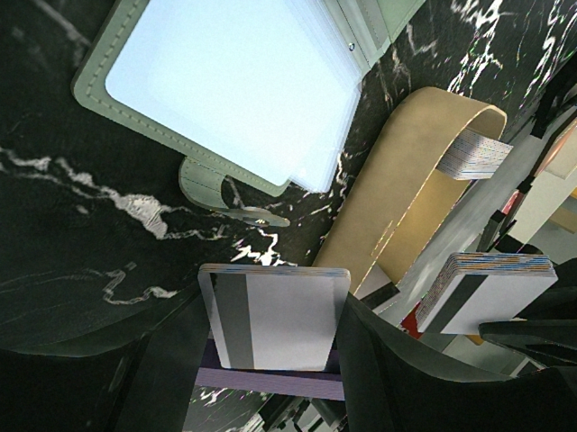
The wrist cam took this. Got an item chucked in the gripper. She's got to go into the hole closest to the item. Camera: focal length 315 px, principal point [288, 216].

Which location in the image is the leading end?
[273, 365]

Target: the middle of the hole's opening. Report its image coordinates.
[297, 363]

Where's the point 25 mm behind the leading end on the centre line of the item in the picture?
[273, 345]

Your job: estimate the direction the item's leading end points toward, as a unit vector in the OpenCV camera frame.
[-0.04, 0.72, 0.69]

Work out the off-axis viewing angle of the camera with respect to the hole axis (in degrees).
16

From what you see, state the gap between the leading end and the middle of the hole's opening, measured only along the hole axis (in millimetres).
3

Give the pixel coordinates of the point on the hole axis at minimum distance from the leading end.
[296, 361]

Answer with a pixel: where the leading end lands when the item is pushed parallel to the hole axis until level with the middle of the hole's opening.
[273, 367]

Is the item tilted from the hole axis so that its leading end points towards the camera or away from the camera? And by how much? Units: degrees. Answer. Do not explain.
4° towards

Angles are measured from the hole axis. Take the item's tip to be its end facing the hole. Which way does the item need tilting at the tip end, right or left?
Right

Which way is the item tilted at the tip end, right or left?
Left

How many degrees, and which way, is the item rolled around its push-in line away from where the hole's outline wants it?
5° counterclockwise.

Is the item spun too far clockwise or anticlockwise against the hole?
anticlockwise
